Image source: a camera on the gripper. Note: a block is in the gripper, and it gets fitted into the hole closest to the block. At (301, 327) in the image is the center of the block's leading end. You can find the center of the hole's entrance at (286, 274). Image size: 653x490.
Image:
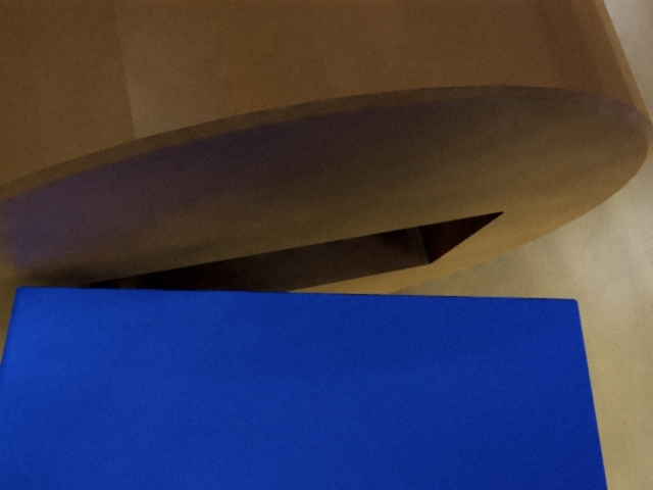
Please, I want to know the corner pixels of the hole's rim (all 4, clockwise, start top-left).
(51, 290), (506, 210), (430, 264), (96, 328)
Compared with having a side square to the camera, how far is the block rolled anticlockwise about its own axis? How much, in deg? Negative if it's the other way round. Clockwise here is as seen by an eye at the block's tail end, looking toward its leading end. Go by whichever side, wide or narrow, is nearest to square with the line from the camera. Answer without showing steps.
-1
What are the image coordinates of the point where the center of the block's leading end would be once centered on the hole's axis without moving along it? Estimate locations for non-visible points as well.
(299, 337)
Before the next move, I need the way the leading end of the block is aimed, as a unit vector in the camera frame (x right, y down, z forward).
[0.00, -0.93, 0.38]
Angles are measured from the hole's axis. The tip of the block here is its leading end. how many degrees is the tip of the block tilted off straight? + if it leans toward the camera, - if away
-8°
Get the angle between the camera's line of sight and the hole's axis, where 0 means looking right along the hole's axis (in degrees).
78
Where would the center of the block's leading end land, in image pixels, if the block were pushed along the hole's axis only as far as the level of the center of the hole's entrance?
(285, 253)
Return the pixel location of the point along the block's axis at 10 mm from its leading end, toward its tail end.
(299, 402)
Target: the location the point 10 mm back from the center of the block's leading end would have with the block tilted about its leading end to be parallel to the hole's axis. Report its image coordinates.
(317, 401)
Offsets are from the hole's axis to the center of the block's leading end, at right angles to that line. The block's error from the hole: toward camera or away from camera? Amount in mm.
Toward camera, 13.7 mm.
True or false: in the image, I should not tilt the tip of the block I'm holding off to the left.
False
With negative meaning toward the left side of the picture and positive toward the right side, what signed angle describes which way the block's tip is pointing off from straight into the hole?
+13°
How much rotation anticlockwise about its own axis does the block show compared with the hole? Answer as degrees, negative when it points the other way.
7
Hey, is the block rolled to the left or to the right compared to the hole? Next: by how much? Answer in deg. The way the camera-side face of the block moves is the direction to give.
7° left
